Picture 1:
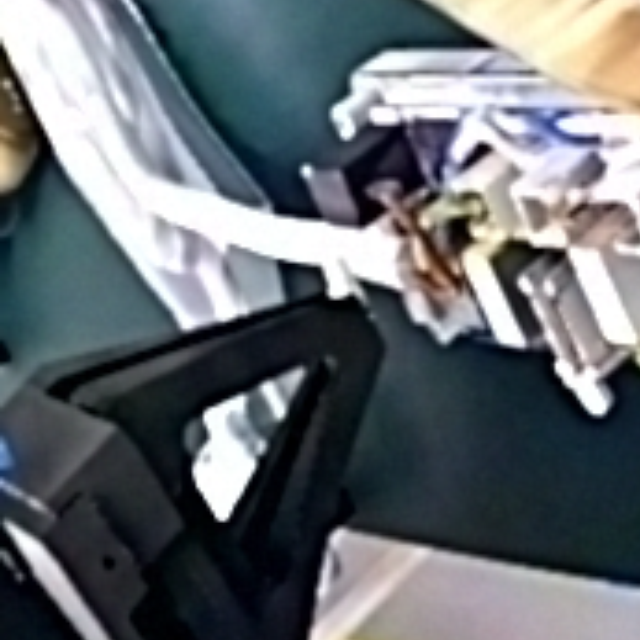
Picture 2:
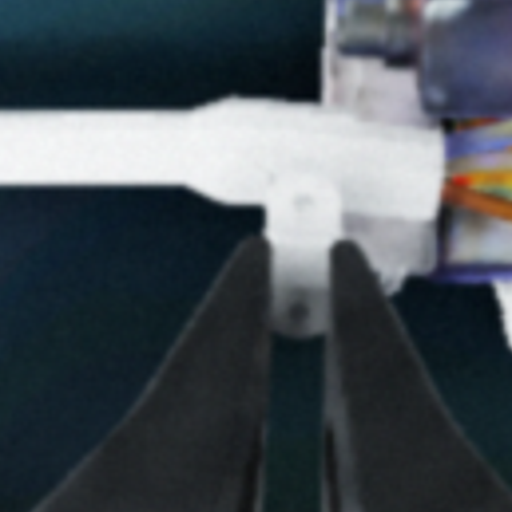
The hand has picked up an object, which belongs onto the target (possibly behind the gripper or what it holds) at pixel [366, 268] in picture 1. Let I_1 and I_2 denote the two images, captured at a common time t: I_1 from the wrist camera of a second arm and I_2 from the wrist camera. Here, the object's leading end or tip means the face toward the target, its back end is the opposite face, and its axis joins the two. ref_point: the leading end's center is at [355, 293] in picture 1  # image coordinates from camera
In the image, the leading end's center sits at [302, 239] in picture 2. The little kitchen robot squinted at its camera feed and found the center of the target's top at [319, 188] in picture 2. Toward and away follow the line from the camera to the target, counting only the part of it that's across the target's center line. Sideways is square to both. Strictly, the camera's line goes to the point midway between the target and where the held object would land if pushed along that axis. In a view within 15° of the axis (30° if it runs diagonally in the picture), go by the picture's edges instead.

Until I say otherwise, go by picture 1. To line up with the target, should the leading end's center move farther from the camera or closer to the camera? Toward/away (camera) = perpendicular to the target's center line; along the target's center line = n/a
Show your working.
Picture 1: leading end at [355, 293], target at [366, 268]
Picture 2: leading end at [302, 239], target at [319, 188]
Let g be the gap along the axis, d the offset away from picture 1's camera, and s the offset downward in picture 1
s ≈ 2.7 mm
In picture 1 it looks 5.3 mm out along the axis: 0.92 g + 0.38 d = 5.3
In picture 2 it looks -1.9 mm across the axis (right is positive): -0.95 d + 0.3 s = -1.9
Solving: g = 4.6 mm, d = 2.9 mm
So: Closer
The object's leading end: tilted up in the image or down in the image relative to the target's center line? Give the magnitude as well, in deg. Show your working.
Leading end at [355, 293]
10 mm back along its center line: [324, 318]
If it were straight, that would be at [324, 319]
The difference has a component of 1.0 px up in the image
At about 4.91 px/mm, that's 1.0 / 4.91 = 0.2 mm
Its back end leans asin(0.2 / 10) = 1° that way, so its leading end points down in the image
So: Down, 1°
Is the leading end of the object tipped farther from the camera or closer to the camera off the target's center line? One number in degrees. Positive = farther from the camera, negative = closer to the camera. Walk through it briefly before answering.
If it were straight, the object would be seen about 68° from end-on
It's seen about 68° from end-on
Its back end leans 68 - 68 = 0°
So: 0
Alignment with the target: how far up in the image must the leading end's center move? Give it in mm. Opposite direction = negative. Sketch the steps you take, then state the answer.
Leading end at [355, 293], target at [366, 268]
Gap along the axis ≈ 4.5 mm
Pushed straight on, it lands at [369, 282]
Its miss has a component of 12.9 px down in the image
Scale that way ≈ 4.82 px/mm
Offset = 12.9 / 4.82 = 2.7 mm
So: 2.7
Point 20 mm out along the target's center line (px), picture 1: [304, 319]
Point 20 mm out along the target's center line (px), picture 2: [318, 321]
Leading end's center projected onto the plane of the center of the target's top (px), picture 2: [302, 212]
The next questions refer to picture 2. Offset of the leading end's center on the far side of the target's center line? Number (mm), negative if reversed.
3.4
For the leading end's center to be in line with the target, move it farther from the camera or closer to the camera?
Closer
